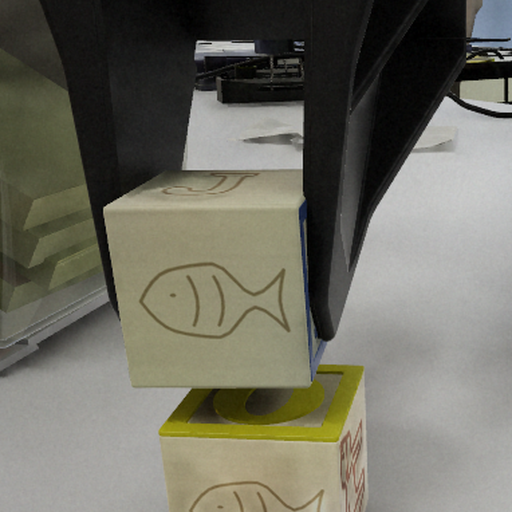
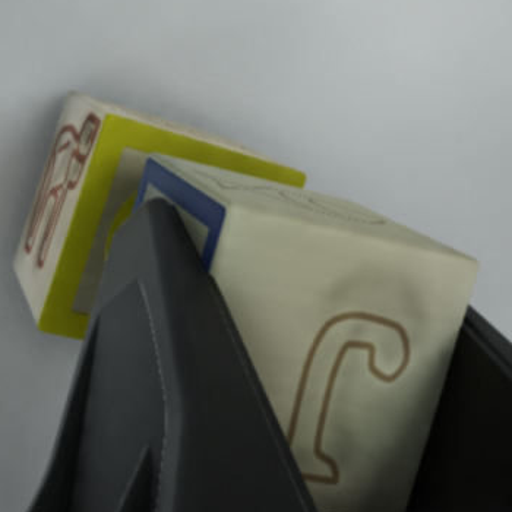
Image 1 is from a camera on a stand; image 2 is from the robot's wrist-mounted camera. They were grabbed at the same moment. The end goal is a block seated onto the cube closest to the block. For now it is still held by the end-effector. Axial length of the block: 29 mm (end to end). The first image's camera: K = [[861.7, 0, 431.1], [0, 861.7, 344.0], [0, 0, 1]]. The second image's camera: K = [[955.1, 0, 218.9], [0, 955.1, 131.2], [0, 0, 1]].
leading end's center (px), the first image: [241, 354]
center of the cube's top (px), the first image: [269, 395]
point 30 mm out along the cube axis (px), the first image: [256, 226]
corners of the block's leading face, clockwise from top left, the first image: [183, 324], [336, 324], [311, 389], [129, 389]
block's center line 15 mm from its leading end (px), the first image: [233, 271]
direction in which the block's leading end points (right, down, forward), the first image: [0.02, 0.93, 0.37]
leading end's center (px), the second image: [222, 286]
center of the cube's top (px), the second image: [177, 249]
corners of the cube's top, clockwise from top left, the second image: [107, 111], [309, 173], [241, 376], [35, 331]
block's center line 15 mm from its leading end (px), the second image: [267, 326]
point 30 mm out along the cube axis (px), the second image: [258, 327]
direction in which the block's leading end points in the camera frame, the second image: [-0.33, -0.15, 0.93]
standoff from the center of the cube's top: 6.9 mm
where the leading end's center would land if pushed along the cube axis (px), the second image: [206, 270]
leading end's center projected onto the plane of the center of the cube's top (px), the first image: [245, 390]
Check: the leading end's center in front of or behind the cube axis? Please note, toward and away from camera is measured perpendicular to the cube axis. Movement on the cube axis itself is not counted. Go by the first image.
behind
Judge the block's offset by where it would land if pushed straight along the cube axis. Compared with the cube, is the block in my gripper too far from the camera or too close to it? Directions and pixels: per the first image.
It's too far from the camera.
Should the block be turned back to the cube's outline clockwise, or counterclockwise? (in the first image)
clockwise
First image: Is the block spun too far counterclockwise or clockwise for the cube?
Counterclockwise
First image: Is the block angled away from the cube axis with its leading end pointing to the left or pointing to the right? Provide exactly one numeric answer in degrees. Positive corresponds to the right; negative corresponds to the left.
1
